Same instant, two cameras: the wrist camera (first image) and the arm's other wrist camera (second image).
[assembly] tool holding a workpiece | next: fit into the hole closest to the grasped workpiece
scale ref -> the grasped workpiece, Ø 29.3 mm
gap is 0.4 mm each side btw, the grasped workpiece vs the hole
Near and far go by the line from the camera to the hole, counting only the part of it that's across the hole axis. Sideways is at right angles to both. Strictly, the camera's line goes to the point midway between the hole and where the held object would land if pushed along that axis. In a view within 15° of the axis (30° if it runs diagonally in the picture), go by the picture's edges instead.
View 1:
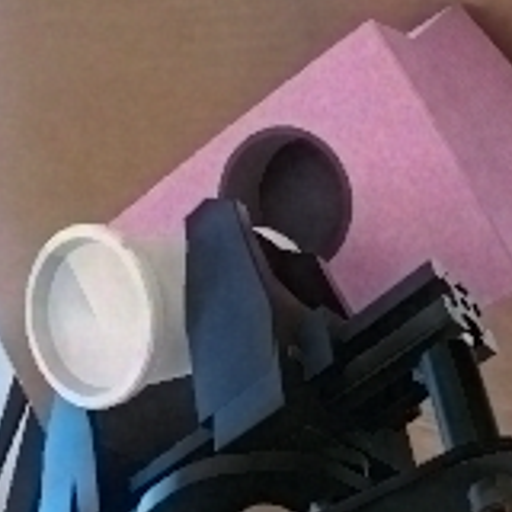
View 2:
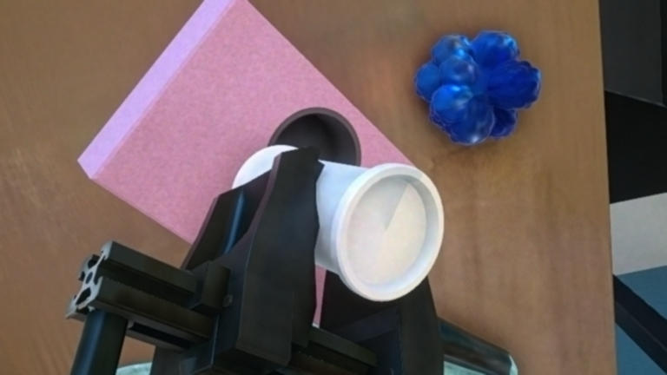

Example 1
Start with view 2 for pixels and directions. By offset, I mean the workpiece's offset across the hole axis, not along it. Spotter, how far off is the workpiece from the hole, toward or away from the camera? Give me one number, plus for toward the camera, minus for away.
+13.2 mm

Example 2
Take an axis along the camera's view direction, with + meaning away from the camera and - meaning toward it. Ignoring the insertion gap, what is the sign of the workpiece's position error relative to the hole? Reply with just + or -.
-

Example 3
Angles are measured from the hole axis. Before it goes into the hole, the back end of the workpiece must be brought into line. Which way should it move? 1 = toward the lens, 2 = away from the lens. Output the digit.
1

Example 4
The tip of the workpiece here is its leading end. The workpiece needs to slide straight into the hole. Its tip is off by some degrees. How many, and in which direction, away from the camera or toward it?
3 degrees, toward the camera.

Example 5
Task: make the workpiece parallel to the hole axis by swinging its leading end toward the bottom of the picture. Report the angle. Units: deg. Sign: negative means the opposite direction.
-6

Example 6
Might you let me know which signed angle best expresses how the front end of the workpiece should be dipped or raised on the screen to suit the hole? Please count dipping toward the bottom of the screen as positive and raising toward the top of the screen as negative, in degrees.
-6°

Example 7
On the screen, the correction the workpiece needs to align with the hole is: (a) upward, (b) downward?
(a) upward

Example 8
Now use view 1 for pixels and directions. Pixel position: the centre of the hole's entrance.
(282, 202)

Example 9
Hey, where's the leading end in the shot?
(255, 297)

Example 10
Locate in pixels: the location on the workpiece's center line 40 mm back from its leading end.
(123, 312)

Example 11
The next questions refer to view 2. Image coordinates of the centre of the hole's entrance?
(314, 162)

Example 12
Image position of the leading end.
(278, 198)

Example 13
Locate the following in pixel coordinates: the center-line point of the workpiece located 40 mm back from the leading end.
(367, 225)

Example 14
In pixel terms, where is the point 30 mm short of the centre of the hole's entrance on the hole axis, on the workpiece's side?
(367, 182)

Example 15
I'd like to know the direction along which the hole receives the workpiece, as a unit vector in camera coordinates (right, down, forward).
[-0.49, -0.21, 0.84]

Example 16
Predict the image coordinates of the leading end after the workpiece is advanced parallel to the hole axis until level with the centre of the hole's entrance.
(260, 188)

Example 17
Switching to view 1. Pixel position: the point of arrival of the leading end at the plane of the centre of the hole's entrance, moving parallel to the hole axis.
(284, 288)

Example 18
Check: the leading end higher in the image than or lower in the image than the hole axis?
lower

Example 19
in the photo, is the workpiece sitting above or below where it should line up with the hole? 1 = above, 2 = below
2

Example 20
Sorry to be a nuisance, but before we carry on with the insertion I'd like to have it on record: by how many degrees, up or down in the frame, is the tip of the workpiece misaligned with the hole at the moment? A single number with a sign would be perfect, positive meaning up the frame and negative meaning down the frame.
-6°
